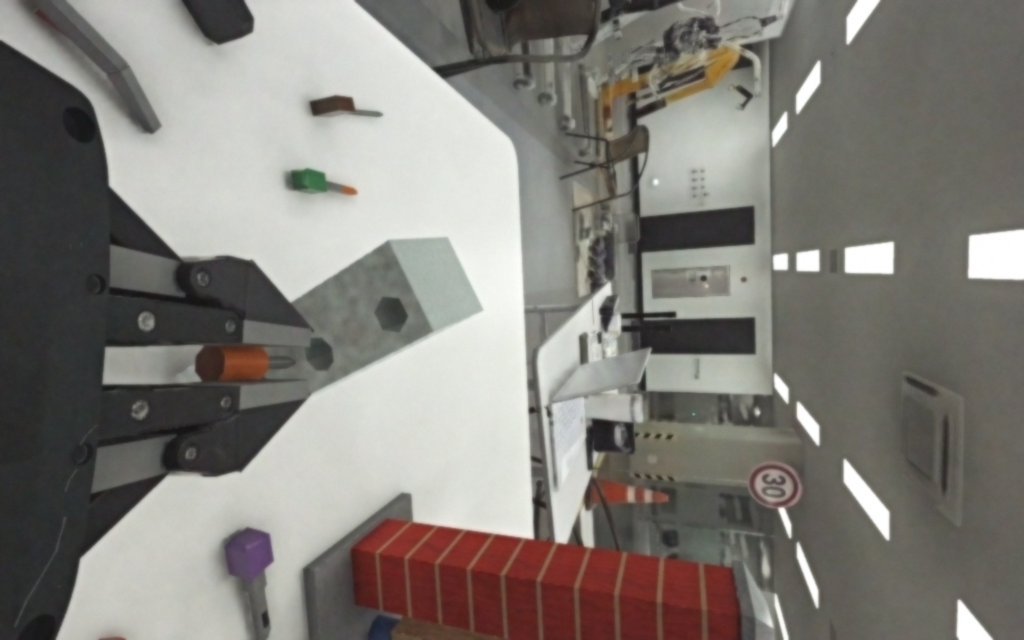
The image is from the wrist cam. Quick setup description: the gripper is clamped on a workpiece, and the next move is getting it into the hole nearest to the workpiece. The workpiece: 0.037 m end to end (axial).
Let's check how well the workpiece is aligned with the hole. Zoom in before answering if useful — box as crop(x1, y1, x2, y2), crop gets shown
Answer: crop(170, 300, 360, 490)
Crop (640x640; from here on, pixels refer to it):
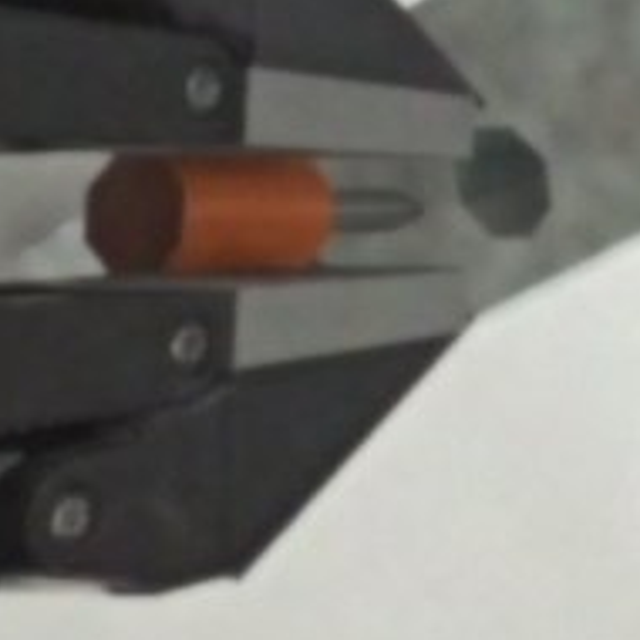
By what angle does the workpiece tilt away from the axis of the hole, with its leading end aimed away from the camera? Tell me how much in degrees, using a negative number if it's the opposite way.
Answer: 8.2
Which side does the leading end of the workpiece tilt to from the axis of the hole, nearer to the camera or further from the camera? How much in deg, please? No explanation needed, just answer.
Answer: 8.2° further
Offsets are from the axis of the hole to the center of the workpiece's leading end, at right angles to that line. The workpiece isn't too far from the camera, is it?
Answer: Yes, it is.
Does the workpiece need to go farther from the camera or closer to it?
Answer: Closer to the camera, by 9.4 mm.
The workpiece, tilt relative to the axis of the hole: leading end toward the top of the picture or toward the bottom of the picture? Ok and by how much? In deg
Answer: 13.1° down
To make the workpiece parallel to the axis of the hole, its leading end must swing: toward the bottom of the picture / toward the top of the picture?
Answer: up
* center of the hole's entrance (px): [502, 182]
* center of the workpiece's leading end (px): [419, 209]
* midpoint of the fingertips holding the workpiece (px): [331, 213]
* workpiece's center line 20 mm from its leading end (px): [279, 212]
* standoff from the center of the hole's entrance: 3.8 mm
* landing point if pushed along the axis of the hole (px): [443, 201]
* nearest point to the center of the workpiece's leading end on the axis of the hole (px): [478, 191]
